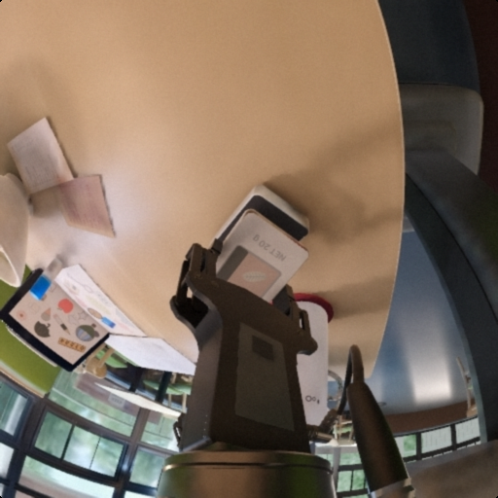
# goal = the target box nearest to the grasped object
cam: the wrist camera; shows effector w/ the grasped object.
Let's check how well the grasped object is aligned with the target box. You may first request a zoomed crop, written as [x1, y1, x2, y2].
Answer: [140, 120, 370, 350]
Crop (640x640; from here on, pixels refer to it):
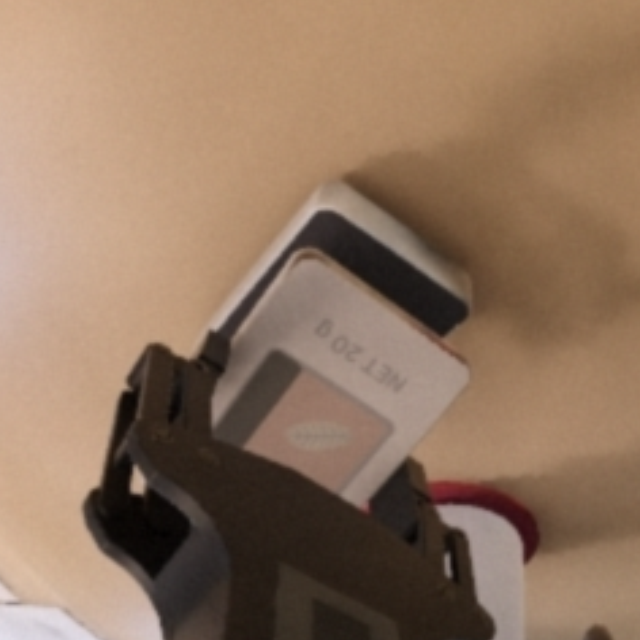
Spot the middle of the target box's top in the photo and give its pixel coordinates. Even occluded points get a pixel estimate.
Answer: [318, 342]
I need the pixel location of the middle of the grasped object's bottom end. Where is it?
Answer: [301, 418]
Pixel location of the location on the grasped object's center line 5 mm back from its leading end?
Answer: [301, 425]
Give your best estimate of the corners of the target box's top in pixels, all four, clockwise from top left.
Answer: [322, 197], [480, 310], [314, 448], [179, 371]
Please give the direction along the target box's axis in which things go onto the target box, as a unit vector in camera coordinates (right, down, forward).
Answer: [0.16, -0.67, 0.73]
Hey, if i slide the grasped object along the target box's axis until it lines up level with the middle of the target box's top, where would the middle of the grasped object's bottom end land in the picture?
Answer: [315, 356]
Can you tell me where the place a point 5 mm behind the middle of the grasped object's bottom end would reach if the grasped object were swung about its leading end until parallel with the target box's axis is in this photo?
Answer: [298, 430]
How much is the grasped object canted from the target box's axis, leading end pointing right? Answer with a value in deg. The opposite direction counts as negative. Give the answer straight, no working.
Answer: -6
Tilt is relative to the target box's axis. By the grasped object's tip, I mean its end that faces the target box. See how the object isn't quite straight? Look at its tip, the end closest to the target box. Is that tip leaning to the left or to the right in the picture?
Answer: Left
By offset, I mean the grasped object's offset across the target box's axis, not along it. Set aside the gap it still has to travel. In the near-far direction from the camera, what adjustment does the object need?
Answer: Move it nearer the camera.
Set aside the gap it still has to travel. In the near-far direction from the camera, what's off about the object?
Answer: It's too far from the camera.
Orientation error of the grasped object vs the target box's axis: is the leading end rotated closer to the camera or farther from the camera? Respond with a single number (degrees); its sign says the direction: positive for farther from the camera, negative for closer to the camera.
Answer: 24
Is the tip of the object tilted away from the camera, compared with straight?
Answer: Yes
